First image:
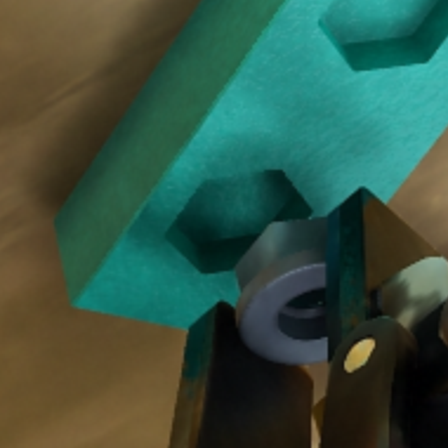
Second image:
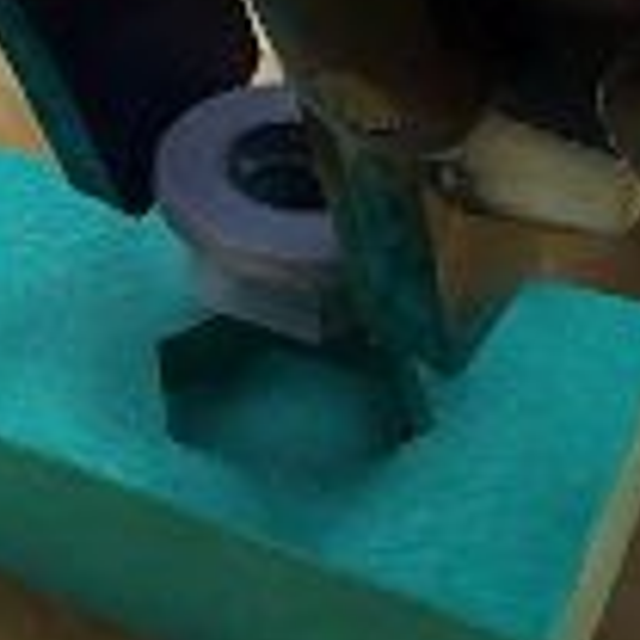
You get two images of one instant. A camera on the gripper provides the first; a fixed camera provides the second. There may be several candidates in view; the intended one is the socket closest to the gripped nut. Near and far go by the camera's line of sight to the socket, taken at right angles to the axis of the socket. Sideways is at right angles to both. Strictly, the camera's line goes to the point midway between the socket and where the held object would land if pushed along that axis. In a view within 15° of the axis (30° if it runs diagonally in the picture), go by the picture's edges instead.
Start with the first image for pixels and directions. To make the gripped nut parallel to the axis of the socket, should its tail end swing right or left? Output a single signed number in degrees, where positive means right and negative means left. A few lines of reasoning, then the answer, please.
Leading end at [298, 257]
10 mm back along its center line: [312, 306]
If it were straight, that would be at [317, 304]
The difference has a component of 4.9 px left
At about 6.49 px/mm, that's 4.9 / 6.49 = 0.8 mm
Its tail end leans asin(0.8 / 10) = 5° that way, so its leading end points right
Final answer: 5
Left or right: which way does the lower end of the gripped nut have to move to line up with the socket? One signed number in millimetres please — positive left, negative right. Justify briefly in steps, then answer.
Leading end at [298, 257], socket at [239, 223]
Gap along the axis ≈ 7.8 mm
Pushed straight in, it lands at [285, 223]
Its miss has a component of 42.8 px right
Scale that way ≈ 6.13 px/mm
Offset = 42.8 / 6.13 = 7.0 mm
Final answer: 7.0
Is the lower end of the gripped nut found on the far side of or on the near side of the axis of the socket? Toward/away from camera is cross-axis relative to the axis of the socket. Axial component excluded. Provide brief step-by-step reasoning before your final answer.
The first image: leading end at [298, 257], socket at [239, 223]
The second image: leading end at [294, 261], socket at [288, 384]
Let g be the gap along the axis, d the offset away from the first image's camera, and s the offset to the right in the first image
s ≈ 7.0 mm
In the first image it looks 8.4 mm out along the axis: 0.74 g + 0.67 d - 0.01 s = 8.4
In the second image it looks 0.6 mm across the axis (right is positive): 0.9 d - 0.44 s = 0.6
Solving: g = 7.7 mm, d = 4.1 mm
Final answer: Far side
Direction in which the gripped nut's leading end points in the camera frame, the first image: [-0.22, -0.58, 0.79]
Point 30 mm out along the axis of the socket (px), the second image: [285, 112]
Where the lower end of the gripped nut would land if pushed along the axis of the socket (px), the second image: [294, 325]
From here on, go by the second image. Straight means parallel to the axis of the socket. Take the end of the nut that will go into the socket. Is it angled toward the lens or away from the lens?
Away from the lens
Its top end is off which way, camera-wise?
Toward the camera.
